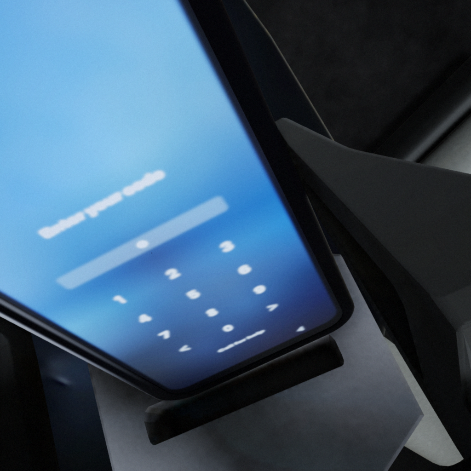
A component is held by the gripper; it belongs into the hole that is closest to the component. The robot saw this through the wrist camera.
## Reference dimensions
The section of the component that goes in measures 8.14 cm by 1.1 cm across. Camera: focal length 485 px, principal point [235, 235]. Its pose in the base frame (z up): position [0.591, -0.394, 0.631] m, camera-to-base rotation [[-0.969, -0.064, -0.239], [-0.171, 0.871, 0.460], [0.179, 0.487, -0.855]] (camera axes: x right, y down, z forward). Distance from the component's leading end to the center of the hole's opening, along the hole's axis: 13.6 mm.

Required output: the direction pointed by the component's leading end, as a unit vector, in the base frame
[-0.57, 0.74, -0.34]
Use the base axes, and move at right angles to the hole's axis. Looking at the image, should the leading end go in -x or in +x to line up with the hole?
+x
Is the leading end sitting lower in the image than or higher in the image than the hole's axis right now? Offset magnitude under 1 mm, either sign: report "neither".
Higher
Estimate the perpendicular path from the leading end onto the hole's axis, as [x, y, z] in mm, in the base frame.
[9.3, 10.2, 5.7]
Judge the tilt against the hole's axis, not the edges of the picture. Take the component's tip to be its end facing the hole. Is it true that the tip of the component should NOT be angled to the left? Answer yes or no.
no
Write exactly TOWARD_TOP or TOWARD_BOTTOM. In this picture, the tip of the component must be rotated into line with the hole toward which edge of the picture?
TOWARD_TOP
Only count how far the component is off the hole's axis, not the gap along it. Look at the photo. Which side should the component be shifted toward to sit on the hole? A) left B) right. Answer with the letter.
A
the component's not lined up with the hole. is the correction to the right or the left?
to the left
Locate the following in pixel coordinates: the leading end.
[259, 354]
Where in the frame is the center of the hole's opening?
[241, 387]
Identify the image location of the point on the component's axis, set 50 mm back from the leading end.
[205, 299]
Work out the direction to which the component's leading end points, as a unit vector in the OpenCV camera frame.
[0.37, 0.52, 0.77]
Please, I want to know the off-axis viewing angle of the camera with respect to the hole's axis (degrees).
12°
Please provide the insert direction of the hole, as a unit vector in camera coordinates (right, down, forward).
[0.20, 0.37, 0.91]
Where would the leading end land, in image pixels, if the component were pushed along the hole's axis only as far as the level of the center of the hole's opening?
[264, 358]
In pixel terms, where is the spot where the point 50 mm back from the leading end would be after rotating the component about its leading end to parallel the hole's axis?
[233, 328]
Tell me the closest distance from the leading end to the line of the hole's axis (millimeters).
14.9 mm
